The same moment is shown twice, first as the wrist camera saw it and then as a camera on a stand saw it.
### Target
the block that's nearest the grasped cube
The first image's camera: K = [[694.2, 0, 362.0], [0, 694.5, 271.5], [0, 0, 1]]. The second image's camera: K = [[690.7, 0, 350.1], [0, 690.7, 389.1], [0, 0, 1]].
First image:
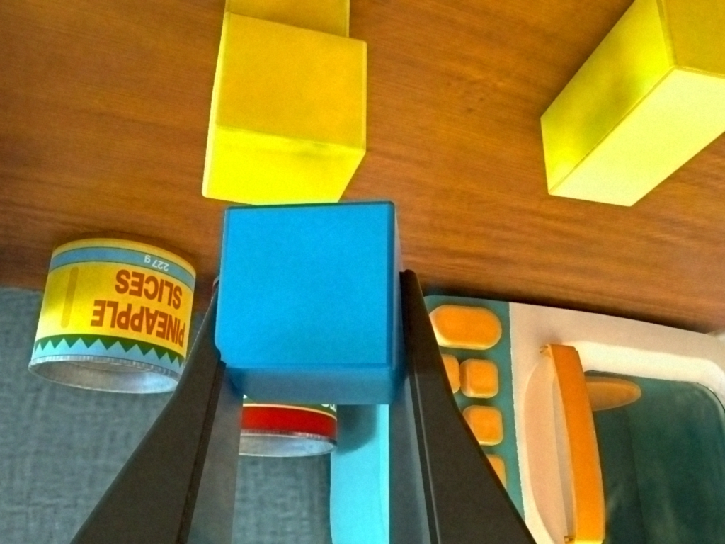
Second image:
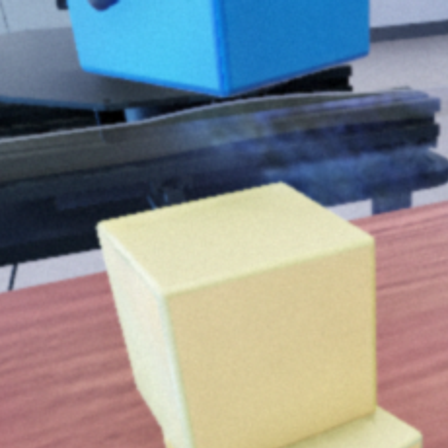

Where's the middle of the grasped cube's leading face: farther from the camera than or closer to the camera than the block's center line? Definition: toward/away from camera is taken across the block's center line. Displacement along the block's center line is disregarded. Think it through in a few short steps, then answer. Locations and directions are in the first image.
The first image: leading end at (321, 235), block at (278, 177)
The second image: leading end at (228, 64), block at (230, 227)
Let g be the gap along the axis, d the offset away from the first image's camera, and s the offset to the right in the first image
s ≈ 9.3 mm
In the first image it looks 10.3 mm out along the axis: 0.86 g + 0.51 d - 0.02 s = 10.3
In the second image it looks 22.1 mm out along the axis: 0.94 g - 0.31 d + 0.18 s = 22.1
Solving: g = 18.3 mm, d = -10.3 mm
Answer: closer
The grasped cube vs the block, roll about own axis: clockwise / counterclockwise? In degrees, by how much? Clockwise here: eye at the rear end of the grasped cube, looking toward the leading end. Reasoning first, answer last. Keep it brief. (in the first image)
Across its leading end, its midline runs from (245, 237) to (399, 234)
Matched to the block, that would run from (243, 225) to (395, 246)
So it's rolled about 22° counterclockwise
Answer: counterclockwise, 22°
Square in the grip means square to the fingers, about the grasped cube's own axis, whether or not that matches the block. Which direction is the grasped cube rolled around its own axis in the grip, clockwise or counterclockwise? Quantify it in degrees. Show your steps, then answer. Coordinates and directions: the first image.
Across its leading end, its midline runs from (245, 237) to (399, 234)
Square in the fingers, that would run from (243, 232) to (398, 239)
So it's rolled about 10° counterclockwise
Answer: counterclockwise, 10°
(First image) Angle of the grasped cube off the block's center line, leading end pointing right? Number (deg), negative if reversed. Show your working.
Leading end at (321, 235)
20 mm back along its center line: (316, 337)
If it were straight, that would be at (317, 336)
The difference has a component of 0.4 px left
At about 5.61 px/mm, that's 0.4 / 5.61 = 0.1 mm
Its rear end leans asin(0.1 / 20) = 0° that way
Answer: 0
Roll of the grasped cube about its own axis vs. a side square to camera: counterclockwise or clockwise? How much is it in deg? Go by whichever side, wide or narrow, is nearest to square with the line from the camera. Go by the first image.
counterclockwise, 10°
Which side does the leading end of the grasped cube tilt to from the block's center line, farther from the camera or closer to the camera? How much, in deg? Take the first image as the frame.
closer, 2°
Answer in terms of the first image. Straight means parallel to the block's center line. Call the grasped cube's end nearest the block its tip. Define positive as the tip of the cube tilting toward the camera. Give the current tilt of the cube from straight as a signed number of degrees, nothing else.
2
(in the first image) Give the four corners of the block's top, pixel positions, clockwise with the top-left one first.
(210, 125), (367, 152), (332, 218), (199, 198)
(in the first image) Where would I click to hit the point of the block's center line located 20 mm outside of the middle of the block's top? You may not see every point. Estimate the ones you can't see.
(272, 263)
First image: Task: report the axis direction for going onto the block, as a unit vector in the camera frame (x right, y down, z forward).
[0.02, -0.92, 0.40]
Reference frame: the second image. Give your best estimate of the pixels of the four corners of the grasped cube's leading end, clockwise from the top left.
(77, 72), (230, 39), (372, 57), (226, 100)
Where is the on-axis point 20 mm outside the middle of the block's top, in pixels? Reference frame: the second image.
(209, 71)
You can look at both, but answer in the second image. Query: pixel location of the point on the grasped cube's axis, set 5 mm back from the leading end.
(224, 24)
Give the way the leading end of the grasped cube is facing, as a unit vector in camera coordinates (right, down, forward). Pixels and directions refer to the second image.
[0.01, 0.81, 0.59]
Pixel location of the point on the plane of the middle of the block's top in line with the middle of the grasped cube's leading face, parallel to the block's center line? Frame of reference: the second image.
(244, 194)
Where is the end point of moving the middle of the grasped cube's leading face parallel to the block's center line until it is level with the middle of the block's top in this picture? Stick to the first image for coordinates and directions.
(325, 153)
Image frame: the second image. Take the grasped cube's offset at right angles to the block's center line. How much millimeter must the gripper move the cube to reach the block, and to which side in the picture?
2.6 mm to the left
